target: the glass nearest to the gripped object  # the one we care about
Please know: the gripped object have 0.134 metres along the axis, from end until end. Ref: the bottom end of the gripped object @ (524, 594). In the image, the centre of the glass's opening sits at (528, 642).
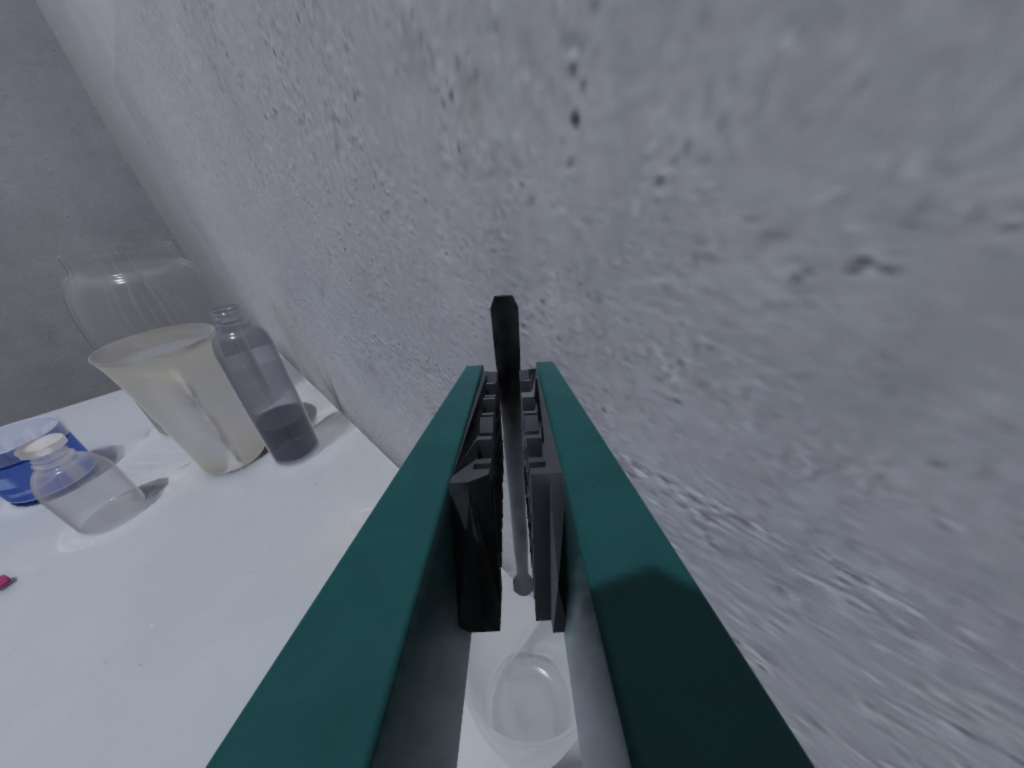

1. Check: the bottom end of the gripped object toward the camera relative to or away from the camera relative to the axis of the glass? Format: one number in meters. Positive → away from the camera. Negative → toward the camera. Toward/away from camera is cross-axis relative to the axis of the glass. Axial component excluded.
0.0055
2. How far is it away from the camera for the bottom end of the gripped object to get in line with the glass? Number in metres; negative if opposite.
-0.0055
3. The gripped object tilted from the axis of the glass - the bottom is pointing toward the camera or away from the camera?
away
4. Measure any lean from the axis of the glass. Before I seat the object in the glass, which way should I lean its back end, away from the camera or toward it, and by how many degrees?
Away from the camera, by 1.8 degrees.
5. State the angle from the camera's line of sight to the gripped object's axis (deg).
23.1 degrees
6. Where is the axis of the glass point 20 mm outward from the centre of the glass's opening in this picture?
(527, 623)
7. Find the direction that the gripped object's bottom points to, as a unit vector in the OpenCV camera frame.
[0.05, 0.82, 0.57]
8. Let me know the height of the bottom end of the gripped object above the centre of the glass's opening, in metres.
0.0333 m
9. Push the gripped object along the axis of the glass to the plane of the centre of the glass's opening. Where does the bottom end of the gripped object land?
(525, 628)
